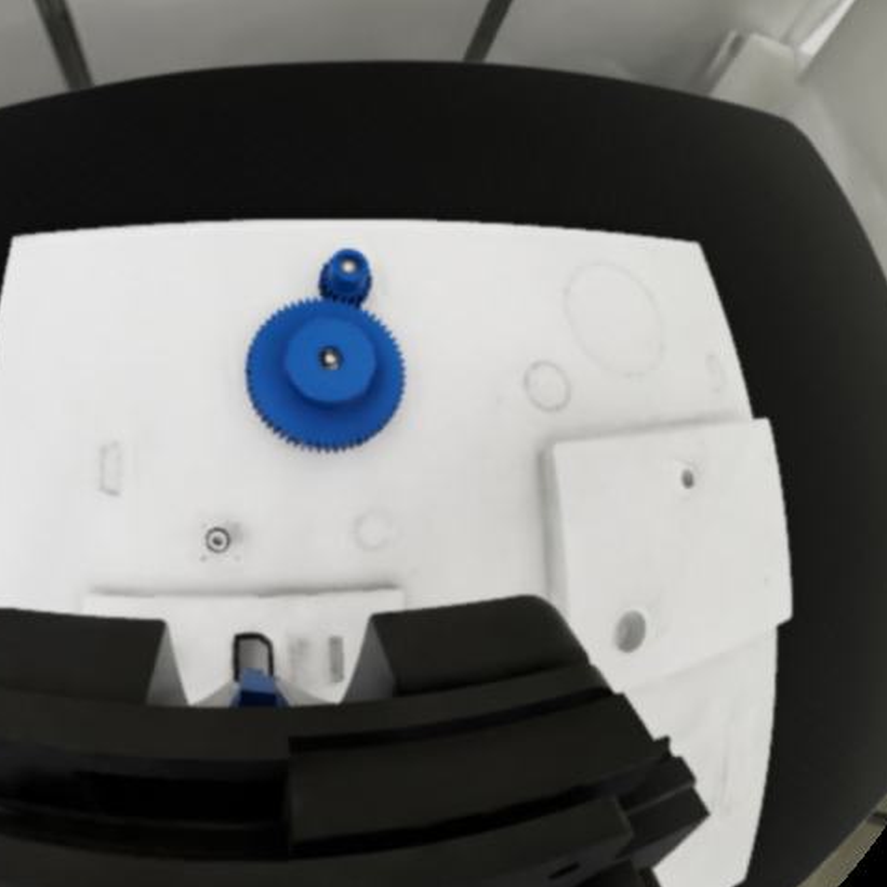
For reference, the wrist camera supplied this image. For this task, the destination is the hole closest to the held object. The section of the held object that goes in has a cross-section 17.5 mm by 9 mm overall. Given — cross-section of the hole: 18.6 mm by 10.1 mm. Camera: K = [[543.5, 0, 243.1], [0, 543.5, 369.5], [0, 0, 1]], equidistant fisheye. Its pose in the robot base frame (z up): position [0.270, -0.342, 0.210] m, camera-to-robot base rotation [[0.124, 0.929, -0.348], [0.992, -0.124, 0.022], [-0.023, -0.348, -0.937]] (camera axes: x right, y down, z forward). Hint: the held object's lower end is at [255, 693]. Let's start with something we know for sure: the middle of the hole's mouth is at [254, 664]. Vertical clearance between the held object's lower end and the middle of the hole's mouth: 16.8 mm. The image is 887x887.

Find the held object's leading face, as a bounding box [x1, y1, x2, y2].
[238, 667, 271, 717]
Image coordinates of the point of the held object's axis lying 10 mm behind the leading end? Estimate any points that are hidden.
[255, 705]
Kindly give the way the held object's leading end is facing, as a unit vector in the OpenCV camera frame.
[0.01, 0.22, 0.98]
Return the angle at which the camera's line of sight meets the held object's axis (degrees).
21
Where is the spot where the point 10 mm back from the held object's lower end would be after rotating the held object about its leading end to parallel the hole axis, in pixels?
[255, 701]
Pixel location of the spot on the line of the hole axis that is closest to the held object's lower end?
[253, 673]
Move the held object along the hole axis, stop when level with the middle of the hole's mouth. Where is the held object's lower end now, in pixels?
[255, 682]
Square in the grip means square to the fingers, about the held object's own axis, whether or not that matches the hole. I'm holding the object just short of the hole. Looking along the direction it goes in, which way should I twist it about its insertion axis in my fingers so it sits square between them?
Counterclockwise
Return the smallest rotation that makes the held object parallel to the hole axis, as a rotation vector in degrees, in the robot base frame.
[0, -8, 0]
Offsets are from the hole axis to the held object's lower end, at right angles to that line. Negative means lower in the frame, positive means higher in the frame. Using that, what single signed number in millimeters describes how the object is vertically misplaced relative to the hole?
-6.9 mm
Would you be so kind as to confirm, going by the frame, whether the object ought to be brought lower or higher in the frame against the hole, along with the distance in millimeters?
Higher, 6.9 mm
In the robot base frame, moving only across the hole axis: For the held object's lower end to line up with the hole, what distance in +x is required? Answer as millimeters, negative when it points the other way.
-6.9
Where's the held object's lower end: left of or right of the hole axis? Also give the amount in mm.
0.5 mm right
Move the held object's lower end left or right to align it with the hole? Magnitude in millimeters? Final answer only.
0.5 mm left
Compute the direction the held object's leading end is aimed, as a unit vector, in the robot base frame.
[-0.13, 0.00, -0.99]
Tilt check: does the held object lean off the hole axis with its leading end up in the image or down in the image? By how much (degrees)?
8 deg up
